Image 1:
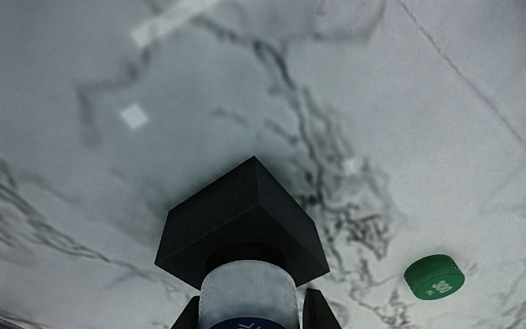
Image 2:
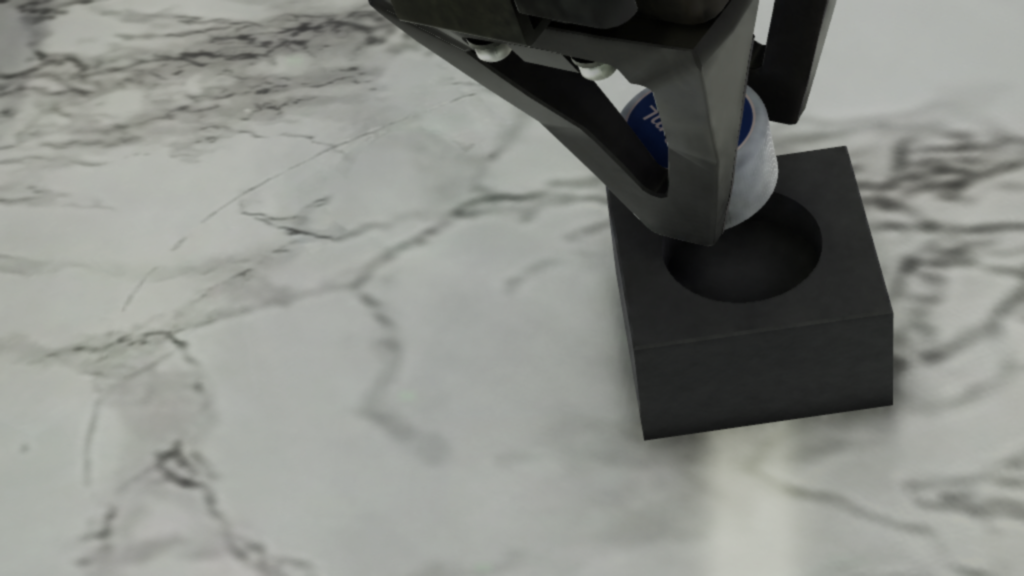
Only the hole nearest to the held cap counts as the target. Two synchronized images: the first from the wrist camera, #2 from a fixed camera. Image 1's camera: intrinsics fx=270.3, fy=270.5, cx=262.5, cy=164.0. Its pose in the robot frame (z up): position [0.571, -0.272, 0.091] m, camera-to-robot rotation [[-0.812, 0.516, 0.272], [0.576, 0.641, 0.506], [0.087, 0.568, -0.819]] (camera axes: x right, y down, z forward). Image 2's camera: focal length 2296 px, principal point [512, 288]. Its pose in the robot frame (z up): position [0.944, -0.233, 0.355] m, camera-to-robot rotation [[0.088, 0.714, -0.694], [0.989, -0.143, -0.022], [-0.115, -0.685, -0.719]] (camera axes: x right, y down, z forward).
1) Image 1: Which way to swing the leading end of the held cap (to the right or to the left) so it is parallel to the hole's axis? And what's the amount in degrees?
Left, 4 degrees
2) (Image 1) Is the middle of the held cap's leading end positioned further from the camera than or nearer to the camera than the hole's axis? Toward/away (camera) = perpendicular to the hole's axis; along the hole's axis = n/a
Nearer
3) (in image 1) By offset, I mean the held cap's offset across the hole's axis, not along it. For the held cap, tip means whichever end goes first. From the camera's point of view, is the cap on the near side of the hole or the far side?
The near side.
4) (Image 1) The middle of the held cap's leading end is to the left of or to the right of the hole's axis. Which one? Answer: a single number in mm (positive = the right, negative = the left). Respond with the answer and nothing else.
0.6
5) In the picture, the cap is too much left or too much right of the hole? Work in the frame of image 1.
Too much right
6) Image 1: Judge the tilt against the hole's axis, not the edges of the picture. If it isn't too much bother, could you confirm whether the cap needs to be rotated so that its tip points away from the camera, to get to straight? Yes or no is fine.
No
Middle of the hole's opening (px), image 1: [246, 268]
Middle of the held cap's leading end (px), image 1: [248, 291]
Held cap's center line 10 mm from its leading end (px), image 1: [247, 322]
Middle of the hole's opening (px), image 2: [741, 244]
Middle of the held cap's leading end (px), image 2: [700, 178]
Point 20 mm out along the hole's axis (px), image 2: [737, 171]
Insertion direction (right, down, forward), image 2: [0.12, 0.69, 0.72]
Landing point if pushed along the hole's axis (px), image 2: [704, 229]
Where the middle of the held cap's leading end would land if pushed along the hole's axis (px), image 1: [247, 254]
